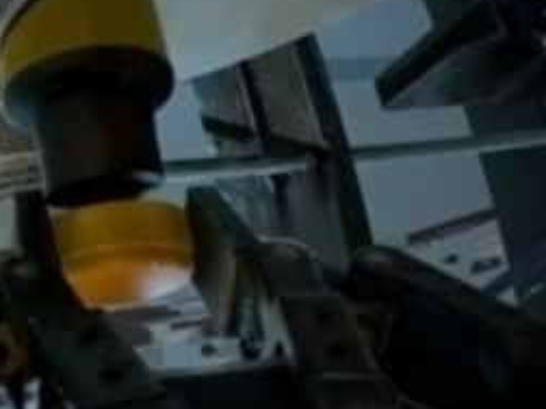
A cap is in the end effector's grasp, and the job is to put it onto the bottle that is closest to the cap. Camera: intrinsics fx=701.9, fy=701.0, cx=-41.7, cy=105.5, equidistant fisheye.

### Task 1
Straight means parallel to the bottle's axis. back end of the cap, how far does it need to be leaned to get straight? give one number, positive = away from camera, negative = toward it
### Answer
+7°

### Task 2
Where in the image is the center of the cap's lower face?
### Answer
(110, 230)

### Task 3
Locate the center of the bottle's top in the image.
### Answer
(105, 192)

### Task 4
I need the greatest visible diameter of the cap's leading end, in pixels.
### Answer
158 px

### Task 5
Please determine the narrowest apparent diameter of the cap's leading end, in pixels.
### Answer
51 px

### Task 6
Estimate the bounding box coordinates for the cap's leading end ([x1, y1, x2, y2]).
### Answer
[31, 199, 188, 255]

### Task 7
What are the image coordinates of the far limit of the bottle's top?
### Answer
(107, 206)

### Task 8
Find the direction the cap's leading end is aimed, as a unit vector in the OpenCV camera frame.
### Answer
[-0.04, -0.86, 0.50]

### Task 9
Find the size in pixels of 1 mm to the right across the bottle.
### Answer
3.9

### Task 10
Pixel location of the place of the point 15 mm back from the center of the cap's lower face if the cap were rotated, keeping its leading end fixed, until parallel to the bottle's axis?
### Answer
(118, 288)

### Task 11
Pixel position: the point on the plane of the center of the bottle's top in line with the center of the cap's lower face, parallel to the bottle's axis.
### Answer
(104, 192)
